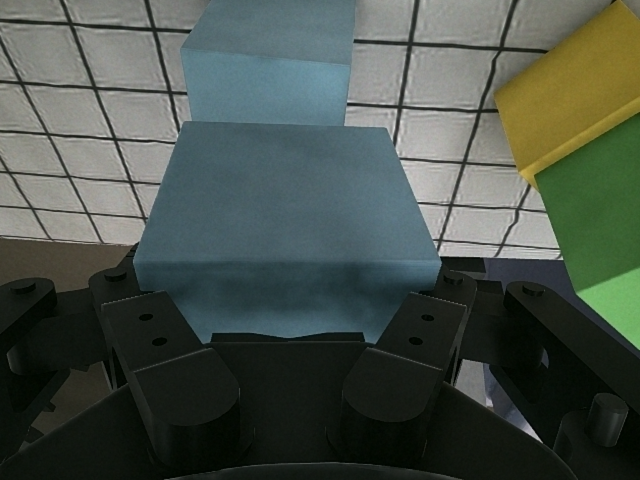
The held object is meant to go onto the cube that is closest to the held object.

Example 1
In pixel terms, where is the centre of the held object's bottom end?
[285, 207]
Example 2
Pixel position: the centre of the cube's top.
[266, 131]
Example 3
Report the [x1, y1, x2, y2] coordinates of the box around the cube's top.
[177, 48, 351, 196]
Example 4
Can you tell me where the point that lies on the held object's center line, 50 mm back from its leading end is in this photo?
[287, 302]
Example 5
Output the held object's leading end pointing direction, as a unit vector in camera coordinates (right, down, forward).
[-0.07, -0.64, 0.77]
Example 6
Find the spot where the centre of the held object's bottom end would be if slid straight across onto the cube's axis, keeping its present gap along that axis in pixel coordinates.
[245, 203]
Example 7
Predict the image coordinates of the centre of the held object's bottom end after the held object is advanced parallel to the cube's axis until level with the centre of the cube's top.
[300, 134]
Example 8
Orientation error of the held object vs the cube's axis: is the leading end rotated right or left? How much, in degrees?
Left, 7°
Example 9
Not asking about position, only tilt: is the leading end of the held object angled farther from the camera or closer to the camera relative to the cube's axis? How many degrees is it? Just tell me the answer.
Farther, 10°
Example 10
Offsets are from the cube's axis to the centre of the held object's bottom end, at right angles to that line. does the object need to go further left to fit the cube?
yes
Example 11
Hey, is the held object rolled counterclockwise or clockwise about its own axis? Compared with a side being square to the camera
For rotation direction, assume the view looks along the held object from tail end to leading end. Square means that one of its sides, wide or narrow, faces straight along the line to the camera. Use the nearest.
Clockwise
